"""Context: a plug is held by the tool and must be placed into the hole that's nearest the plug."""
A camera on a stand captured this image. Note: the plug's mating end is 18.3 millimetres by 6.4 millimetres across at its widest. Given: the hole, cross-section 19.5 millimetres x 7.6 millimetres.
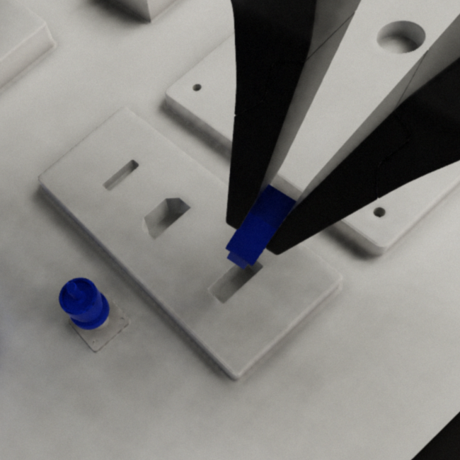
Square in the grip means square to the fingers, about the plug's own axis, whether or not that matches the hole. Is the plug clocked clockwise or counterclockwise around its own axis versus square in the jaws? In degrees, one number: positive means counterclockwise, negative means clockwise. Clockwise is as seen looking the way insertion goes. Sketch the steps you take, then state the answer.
Across its leading end, its midline runs from [242, 235] to [260, 247]
Square in the fingers, that would run from [242, 235] to [260, 246]
So it's rolled about 1° clockwise
Answer: -1

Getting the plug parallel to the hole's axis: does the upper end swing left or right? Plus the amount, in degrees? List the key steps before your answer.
Leading end at [251, 241]
20 mm back along its center line: [267, 215]
If it were straight, that would be at [252, 207]
The difference has a component of 14.2 px right
At about 3.78 px/mm, that's 14.2 / 3.78 = 3.8 mm
Its upper end leans asin(3.8 / 20) = 11° that way, so its leading end points left
Answer: left, 11°

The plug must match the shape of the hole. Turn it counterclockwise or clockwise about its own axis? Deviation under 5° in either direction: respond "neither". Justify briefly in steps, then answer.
Across its leading end, its midline runs from [242, 235] to [260, 247]
Matched to the hole, that would run from [244, 234] to [258, 248]
So it's rolled about 12° counterclockwise
Answer: clockwise

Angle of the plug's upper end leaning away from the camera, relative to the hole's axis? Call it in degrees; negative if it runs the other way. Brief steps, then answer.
Leading end at [251, 241]
20 mm back along its center line: [267, 215]
If it were straight, that would be at [252, 207]
The difference has a component of 8.1 px closer to the camera
At about 3.15 px/mm, that's 8.1 / 3.15 = 2.6 mm
Its upper end leans asin(2.6 / 20) = 7° that way, so its leading end points farther from the camera
Answer: -7

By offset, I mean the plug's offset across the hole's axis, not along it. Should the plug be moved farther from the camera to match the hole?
No
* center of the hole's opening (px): [235, 278]
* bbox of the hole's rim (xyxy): [206, 253, 263, 303]
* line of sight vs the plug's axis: 23°
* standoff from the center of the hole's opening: 18.9 mm
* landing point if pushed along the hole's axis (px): [250, 266]
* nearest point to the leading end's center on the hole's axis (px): [234, 253]
